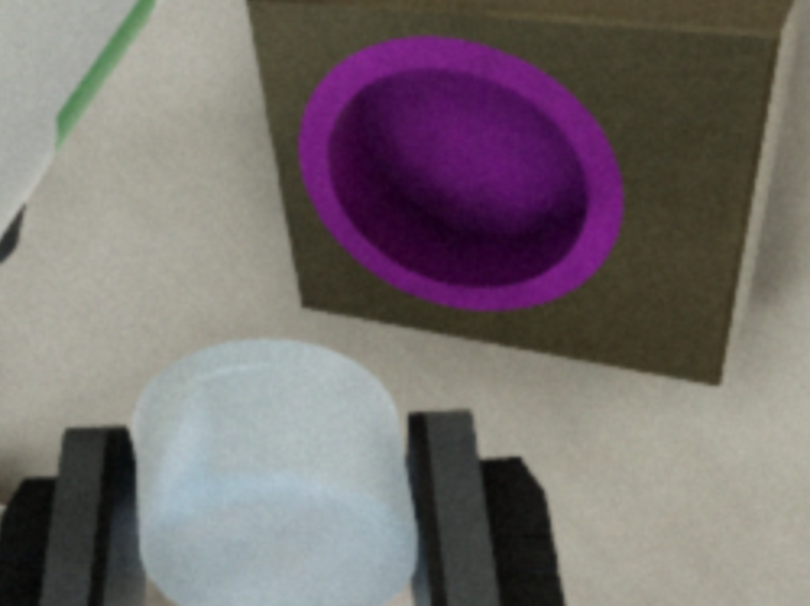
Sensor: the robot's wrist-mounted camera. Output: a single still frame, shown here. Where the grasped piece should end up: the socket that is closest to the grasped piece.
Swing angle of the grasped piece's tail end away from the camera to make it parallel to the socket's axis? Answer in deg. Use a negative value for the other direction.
9
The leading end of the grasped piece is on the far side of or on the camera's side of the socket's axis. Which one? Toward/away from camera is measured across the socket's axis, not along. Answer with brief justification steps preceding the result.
Leading end at (264, 429), socket at (452, 186)
Gap along the axis ≈ 42.5 mm
Pushed straight in, it lands at (394, 210)
Its miss has a component of 49.5 px away from the camera
Scale that way ≈ 5.63 px/mm
Offset = 49.5 / 5.63 = 8.8 mm
Answer: Far side
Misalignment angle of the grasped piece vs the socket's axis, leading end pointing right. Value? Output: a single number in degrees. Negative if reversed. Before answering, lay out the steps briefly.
Leading end at (264, 429)
20 mm back along its center line: (264, 566)
If it were straight, that would be at (190, 554)
The difference has a component of 69.7 px right
At about 8.86 px/mm, that's 69.7 / 8.86 = 7.9 mm
Its tail end leans asin(7.9 / 20) = 23° that way, so its leading end points left
Answer: -23
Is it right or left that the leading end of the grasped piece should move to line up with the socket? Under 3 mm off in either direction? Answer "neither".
Right
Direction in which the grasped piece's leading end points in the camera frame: [0.04, -0.81, 0.59]
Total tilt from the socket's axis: 25 degrees
